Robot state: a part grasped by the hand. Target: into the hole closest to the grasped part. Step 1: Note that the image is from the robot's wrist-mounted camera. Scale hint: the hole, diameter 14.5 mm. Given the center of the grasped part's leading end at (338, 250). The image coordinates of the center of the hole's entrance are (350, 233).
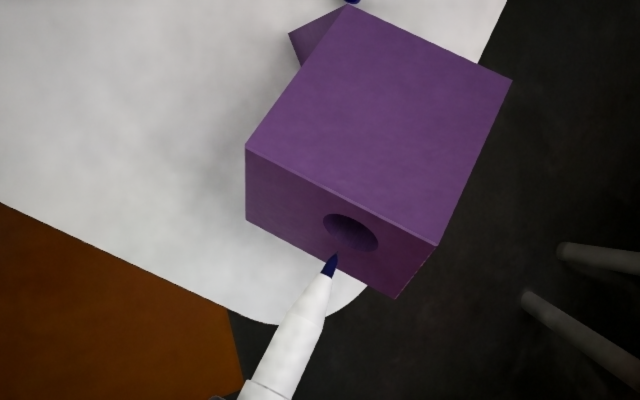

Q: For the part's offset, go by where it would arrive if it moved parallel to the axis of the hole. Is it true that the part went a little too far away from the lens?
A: No
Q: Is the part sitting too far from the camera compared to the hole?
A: No
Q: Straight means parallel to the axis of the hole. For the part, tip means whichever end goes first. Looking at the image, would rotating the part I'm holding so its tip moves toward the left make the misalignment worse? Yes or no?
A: Yes
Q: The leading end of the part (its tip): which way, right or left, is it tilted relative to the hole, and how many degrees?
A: Left, 3.0°
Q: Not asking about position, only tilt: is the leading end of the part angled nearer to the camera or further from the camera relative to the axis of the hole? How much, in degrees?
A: Nearer, 5.2°
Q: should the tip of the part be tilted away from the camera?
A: yes
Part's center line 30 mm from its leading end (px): (278, 374)
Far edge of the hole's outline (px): (344, 244)
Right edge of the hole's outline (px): (377, 248)
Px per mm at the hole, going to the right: 4.2
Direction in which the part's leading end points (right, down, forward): [0.43, -0.82, 0.38]
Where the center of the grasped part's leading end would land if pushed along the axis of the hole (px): (350, 227)
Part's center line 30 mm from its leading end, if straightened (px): (272, 369)
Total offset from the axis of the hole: 3 mm
